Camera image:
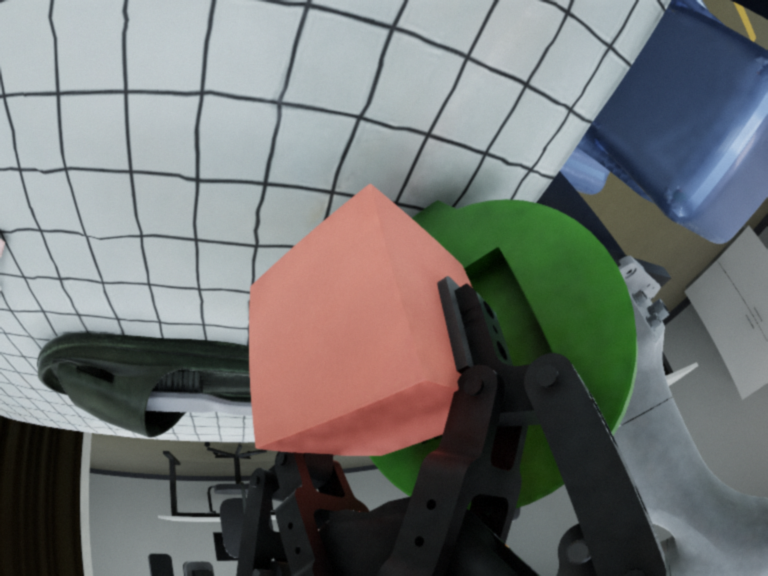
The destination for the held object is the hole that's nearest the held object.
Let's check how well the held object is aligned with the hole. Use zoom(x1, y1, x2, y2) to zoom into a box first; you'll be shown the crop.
zoom(180, 150, 600, 570)
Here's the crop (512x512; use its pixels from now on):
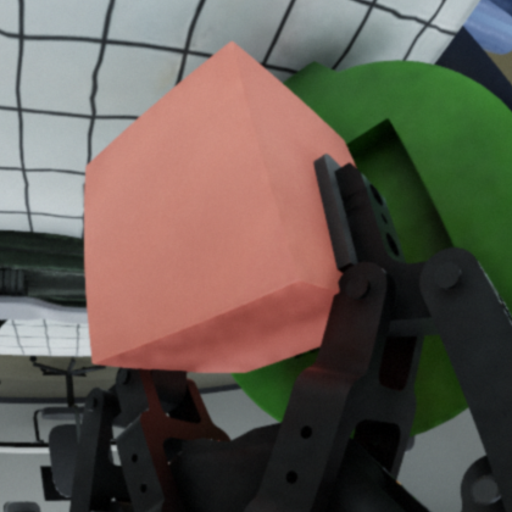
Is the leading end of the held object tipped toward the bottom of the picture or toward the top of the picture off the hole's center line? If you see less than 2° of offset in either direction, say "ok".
ok
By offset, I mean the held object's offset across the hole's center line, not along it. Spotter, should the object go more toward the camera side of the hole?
Yes
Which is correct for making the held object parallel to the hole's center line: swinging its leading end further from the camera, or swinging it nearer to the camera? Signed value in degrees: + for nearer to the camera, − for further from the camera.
1
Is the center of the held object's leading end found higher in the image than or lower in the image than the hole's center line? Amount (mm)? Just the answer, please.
13.8 mm lower
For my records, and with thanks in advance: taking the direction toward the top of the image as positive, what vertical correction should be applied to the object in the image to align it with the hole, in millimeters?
+13.8 mm
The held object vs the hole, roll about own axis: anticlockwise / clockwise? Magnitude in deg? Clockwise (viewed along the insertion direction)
1° clockwise
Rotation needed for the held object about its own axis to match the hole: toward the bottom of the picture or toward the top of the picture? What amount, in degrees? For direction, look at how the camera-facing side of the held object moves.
1° up
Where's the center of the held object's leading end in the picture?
(297, 257)
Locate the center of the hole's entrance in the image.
(345, 237)
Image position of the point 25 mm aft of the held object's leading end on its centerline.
(256, 243)
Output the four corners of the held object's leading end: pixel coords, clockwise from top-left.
(216, 218), (346, 138), (413, 310), (246, 373)
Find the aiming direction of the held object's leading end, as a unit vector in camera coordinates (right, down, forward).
[0.62, 0.35, 0.70]
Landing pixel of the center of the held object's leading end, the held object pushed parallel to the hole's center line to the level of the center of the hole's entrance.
(317, 263)
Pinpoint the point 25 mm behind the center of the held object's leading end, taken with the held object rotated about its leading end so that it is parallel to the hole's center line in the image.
(255, 243)
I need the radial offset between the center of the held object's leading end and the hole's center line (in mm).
15.9
